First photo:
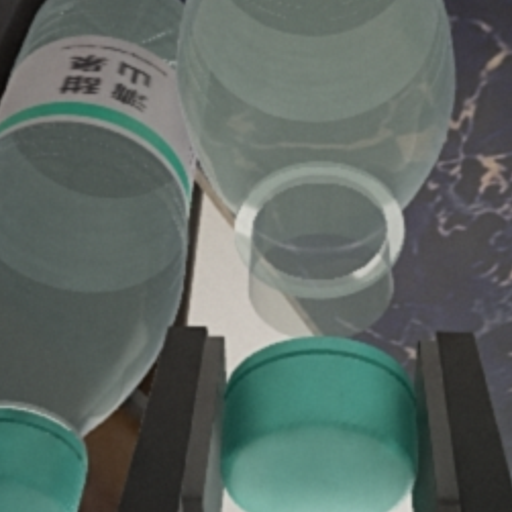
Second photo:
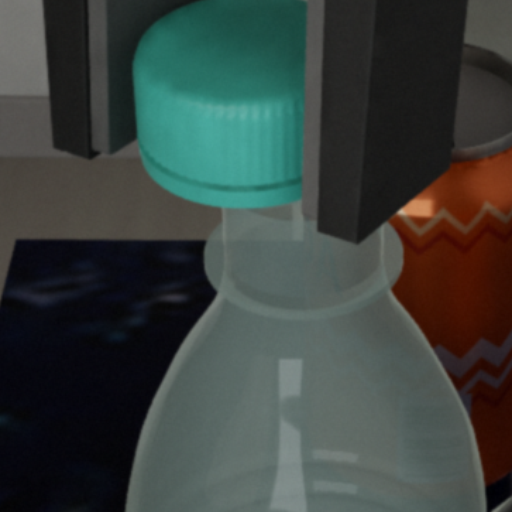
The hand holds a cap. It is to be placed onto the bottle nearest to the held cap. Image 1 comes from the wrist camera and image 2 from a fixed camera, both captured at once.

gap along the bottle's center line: 28.2 mm
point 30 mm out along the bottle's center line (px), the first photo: [322, 353]

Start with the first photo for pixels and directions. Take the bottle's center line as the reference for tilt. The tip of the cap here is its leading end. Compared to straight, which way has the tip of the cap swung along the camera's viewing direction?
Toward the camera

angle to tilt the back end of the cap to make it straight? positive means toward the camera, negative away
+3°

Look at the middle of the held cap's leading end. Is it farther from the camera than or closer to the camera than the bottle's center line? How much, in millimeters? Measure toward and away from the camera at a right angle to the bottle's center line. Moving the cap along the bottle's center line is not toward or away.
farther, 13.7 mm
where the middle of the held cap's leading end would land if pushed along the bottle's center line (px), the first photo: [317, 291]
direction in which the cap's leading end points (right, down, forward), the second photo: [-0.01, 0.81, 0.59]
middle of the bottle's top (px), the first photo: [319, 237]
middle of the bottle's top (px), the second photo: [304, 249]
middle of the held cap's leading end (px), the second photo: [253, 141]
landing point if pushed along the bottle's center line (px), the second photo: [258, 293]
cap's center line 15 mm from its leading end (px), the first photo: [319, 472]

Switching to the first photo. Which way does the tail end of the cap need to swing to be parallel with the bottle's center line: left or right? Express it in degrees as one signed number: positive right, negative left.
1

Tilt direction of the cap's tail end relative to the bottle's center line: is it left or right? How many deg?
left, 1°
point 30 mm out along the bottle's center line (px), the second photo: [301, 90]
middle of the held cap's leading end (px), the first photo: [319, 400]
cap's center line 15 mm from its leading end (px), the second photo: [246, 56]

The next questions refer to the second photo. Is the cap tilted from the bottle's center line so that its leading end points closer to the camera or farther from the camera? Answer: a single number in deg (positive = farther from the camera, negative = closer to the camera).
2

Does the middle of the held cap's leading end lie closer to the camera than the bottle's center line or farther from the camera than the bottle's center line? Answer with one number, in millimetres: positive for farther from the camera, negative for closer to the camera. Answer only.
-11.5

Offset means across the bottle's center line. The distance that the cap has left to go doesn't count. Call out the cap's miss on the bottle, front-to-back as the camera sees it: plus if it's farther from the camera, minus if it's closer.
-11.5 mm
